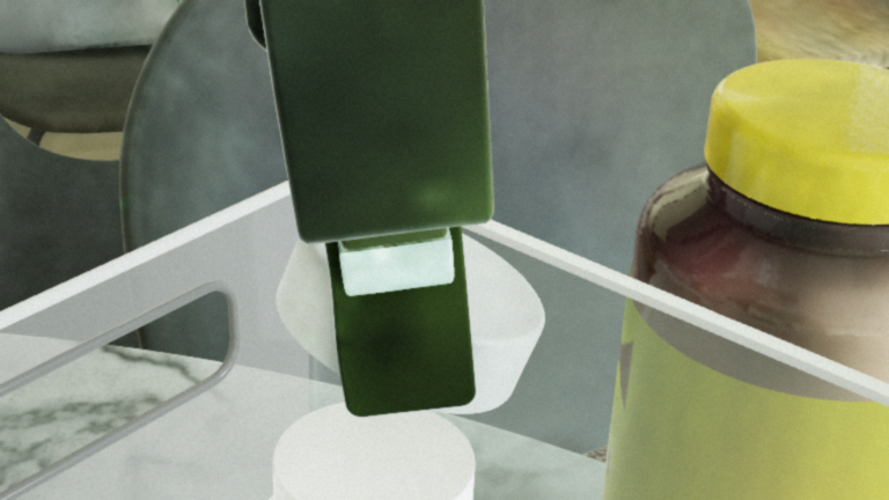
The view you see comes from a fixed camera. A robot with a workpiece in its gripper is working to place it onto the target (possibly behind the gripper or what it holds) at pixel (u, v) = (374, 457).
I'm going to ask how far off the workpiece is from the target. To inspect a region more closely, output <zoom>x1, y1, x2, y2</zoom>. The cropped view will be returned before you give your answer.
<zoom>190, 70, 620, 500</zoom>
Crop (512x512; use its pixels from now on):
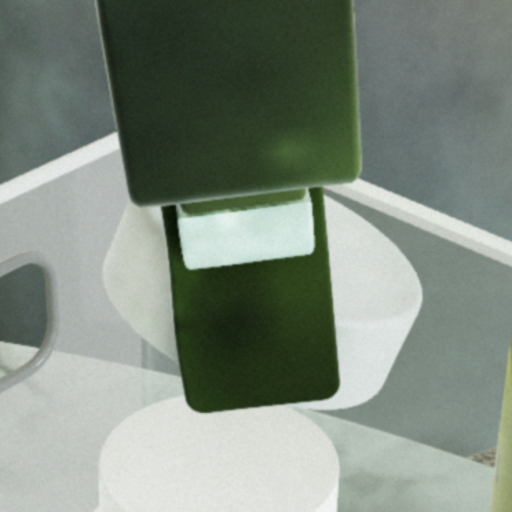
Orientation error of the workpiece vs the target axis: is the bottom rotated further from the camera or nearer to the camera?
Nearer
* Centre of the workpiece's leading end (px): [245, 319]
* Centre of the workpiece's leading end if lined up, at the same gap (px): [223, 280]
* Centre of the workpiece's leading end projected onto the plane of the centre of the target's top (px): [239, 503]
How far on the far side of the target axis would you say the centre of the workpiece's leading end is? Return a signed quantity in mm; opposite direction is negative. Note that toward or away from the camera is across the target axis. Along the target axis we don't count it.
-11.4
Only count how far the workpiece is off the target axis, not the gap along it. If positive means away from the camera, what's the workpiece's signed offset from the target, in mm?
-11.4 mm
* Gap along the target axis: 36.0 mm
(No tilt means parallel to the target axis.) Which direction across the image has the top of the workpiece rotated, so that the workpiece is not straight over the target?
Right
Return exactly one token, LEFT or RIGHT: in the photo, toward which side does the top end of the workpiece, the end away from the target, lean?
RIGHT
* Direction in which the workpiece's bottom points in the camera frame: [-0.38, 0.84, 0.38]
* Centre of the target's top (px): [219, 461]
